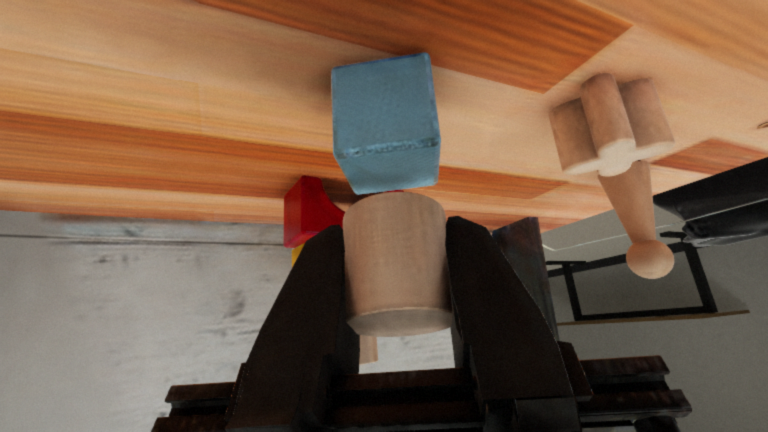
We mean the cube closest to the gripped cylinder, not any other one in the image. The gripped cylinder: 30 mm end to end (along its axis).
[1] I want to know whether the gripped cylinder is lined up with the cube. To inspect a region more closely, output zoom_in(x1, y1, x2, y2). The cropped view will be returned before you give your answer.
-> zoom_in(230, 70, 550, 390)
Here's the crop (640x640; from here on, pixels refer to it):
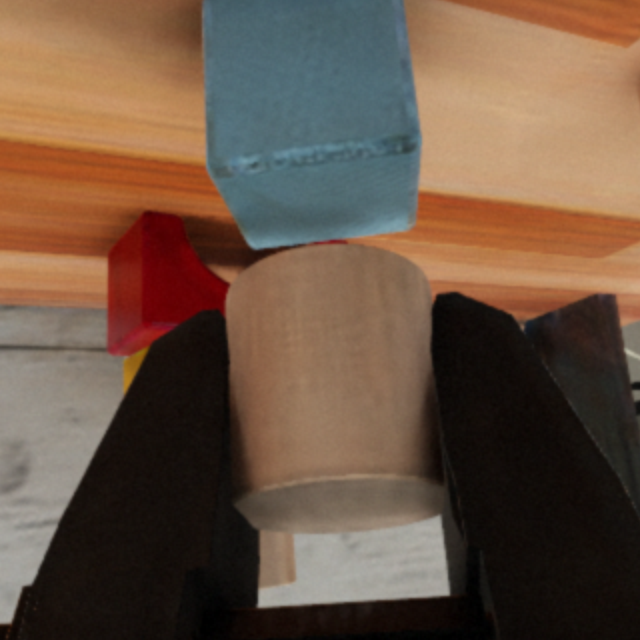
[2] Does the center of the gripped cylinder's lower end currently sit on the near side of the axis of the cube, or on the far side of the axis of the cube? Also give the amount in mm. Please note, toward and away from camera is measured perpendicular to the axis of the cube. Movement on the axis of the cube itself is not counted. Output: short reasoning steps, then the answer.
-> Leading end at (327,297), cube at (323,207)
Gap along the axis ≈ 14.2 mm
Pushed straight on, it lands at (319,206)
Its miss has a component of 1.2 px to the near side
Scale that way ≈ 2.75 px/mm
Offset = 1.2 / 2.75 = 0.4 mm
Answer: Near side, 0.4 mm
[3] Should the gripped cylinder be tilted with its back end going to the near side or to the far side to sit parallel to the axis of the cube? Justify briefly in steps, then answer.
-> If it were straight, the gripped cylinder would be seen about 73° from end-on
It's seen about 61° from end-on
Its back end leans 73 - 61 = 12° to the near side, so its leading end points to the far side
Answer: Far side
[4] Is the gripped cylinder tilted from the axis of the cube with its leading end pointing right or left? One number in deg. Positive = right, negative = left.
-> 1
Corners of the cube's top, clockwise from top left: (202,174), (422,144), (418,232), (249,253)
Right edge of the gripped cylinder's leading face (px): (429,289)
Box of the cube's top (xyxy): [202, 144, 422, 253]
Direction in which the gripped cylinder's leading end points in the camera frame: [-0.05, -0.87, 0.49]
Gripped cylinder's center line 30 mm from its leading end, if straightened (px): (347,515)
